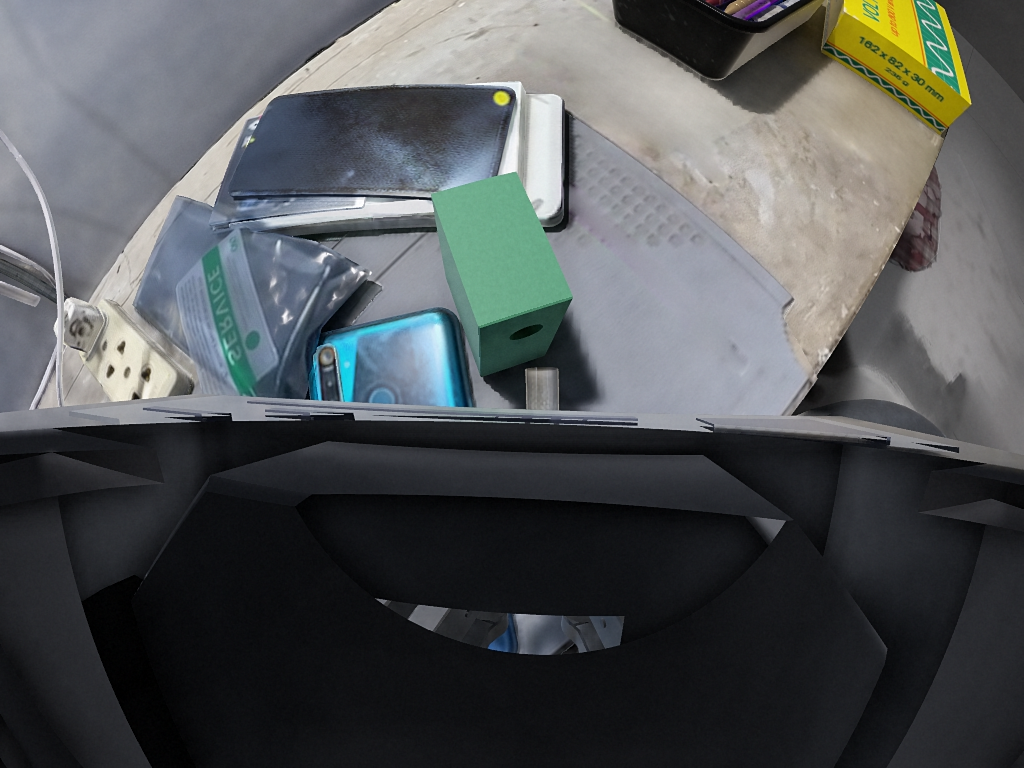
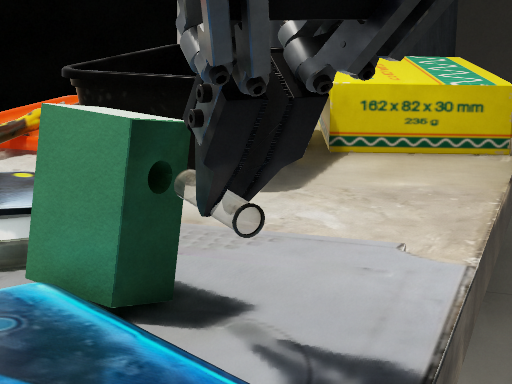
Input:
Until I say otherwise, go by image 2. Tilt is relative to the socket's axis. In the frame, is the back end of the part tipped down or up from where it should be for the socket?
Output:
down
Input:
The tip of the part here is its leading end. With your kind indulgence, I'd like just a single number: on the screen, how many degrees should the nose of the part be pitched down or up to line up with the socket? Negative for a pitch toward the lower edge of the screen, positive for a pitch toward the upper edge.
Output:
-9°
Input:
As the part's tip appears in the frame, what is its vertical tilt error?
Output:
Tip tilted up
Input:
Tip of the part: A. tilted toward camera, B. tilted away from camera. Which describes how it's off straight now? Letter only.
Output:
B
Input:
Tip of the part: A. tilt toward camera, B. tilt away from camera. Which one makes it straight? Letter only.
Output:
A
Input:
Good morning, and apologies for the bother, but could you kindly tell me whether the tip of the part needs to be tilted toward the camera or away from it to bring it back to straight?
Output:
Toward
